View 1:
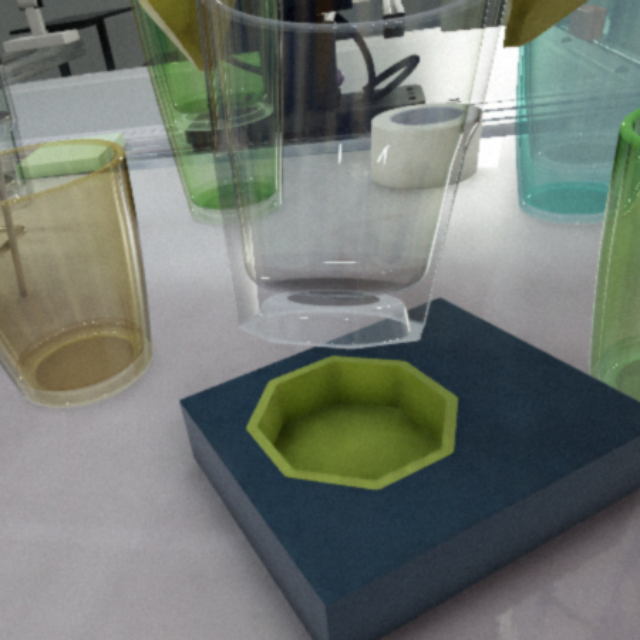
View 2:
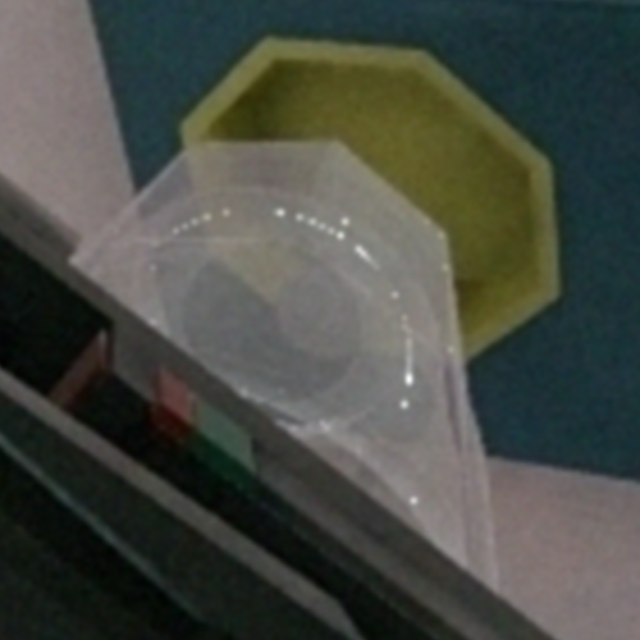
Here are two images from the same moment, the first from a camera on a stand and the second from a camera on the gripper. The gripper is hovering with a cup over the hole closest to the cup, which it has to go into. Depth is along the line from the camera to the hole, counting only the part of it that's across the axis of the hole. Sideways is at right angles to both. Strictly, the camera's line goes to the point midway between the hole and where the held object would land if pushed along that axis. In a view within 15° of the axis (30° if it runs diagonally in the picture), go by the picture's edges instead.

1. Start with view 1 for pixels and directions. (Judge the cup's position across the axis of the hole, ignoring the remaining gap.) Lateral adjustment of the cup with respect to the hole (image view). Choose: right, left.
Right
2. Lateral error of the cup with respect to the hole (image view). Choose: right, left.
Left
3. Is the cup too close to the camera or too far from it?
Too far
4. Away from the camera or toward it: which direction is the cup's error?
Away from the camera.
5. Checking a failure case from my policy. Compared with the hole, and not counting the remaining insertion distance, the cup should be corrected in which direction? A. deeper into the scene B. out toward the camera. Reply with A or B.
B
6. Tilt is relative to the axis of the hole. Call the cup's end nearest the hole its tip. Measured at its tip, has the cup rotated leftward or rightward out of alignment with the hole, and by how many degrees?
Leftward, 5°
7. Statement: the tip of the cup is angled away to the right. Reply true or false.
false
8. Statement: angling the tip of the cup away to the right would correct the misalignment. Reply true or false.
true
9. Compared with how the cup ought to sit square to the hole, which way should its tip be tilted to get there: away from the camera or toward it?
Away from the camera
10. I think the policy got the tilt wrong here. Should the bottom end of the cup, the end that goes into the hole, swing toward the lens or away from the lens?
away
